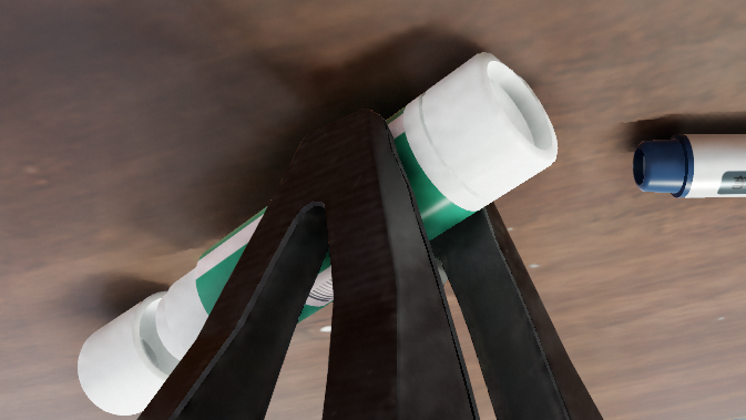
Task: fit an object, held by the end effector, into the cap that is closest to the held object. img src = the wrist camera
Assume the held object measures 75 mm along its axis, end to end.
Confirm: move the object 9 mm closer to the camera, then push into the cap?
No. That move goes the wrong way. Swing the object's back end 2.6° down in the image and 6.7° closer to the camera, pivoting on its leading end. Move the object 9 mm farther from the camera. Then push it straight in.
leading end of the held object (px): (187, 330)
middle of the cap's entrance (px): (177, 336)
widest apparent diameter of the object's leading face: 83 px
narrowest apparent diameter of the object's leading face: 59 px
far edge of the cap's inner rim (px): (206, 319)
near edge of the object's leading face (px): (160, 345)
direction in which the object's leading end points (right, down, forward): [-0.75, 0.50, 0.44]
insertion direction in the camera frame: [-0.72, 0.43, 0.54]
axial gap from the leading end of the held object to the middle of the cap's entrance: 14 mm
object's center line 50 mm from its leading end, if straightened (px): (380, 215)
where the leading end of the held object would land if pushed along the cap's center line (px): (142, 356)
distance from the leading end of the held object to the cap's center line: 9 mm
